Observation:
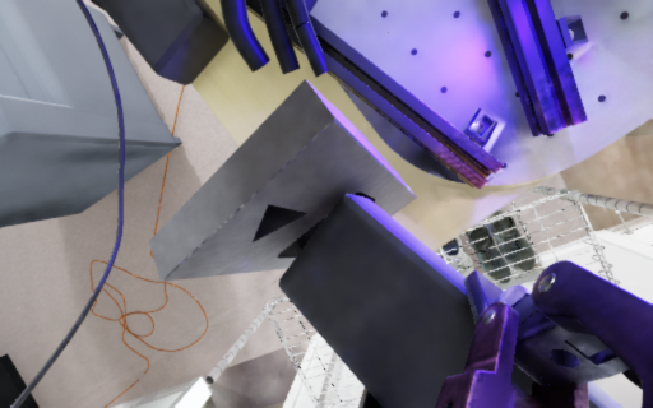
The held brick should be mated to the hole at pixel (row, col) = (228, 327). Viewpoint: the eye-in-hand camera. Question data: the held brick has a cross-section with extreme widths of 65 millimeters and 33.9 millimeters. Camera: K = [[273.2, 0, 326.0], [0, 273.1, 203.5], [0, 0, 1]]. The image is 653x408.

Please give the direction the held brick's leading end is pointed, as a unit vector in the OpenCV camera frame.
[-0.69, -0.62, 0.37]
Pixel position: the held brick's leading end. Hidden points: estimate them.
(320, 237)
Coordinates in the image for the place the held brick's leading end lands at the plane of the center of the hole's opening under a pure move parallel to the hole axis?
(313, 225)
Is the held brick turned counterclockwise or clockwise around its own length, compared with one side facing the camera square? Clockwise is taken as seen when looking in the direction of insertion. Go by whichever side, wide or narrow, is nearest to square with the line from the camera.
Counterclockwise
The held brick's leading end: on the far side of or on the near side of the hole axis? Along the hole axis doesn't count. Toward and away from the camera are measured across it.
Near side
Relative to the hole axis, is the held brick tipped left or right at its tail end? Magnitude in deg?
Right, 15°
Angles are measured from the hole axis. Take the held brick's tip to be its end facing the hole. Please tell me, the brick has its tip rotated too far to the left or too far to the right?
Too far to the left.
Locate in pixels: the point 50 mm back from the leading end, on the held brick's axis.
(389, 303)
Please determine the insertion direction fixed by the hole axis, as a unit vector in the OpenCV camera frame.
[-0.49, -0.78, 0.39]
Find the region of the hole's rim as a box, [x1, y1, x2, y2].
[273, 190, 377, 258]
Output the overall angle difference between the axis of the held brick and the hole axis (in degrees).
15°
